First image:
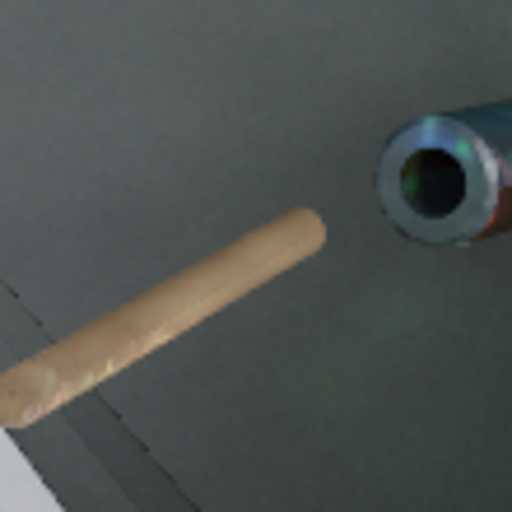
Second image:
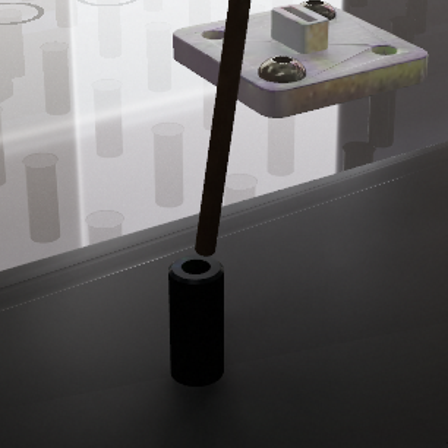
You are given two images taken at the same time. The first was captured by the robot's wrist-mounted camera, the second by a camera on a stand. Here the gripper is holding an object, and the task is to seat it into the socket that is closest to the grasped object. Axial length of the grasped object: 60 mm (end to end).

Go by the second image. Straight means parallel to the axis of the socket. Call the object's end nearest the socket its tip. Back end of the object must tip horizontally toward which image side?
Left
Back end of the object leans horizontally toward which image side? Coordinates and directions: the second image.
Right
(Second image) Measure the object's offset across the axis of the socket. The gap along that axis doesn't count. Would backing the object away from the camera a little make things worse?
No
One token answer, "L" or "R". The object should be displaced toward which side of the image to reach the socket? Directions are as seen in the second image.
L
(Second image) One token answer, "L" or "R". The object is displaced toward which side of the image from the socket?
R
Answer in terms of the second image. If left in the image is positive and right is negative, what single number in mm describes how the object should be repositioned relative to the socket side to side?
+1.0 mm
